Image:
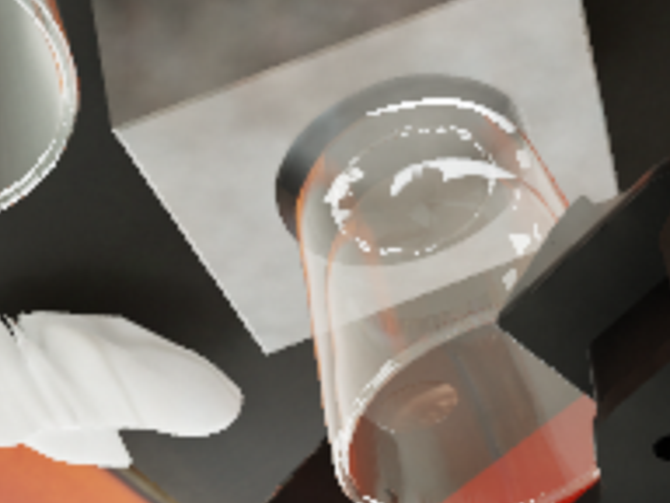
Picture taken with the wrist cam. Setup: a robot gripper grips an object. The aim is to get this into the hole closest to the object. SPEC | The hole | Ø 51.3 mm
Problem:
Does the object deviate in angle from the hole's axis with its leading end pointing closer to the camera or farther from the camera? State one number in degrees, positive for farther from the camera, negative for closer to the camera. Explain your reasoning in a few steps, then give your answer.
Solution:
If it were straight, the object would be seen about 48° from end-on
It's seen about 44° from end-on
Its rear end leans 48 - 44 = 4° closer to the camera, so its leading end points farther from the camera
=> 4

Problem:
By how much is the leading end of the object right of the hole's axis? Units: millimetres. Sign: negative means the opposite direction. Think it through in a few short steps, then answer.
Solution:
Leading end at [413, 190], hole at [405, 177]
Gap along the axis ≈ 4.2 mm
Pushed straight in, it lands at [407, 175]
Its miss has a component of 2.6 px right
Scale that way ≈ 5.2 px/mm
Offset = 2.6 / 5.2 = 0.5 mm
=> 0.5

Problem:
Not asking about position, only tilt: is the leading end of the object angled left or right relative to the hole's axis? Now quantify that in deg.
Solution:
Left, 1°
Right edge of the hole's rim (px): [531, 132]
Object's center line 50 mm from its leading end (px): [492, 388]
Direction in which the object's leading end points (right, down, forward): [-0.31, -0.67, 0.67]
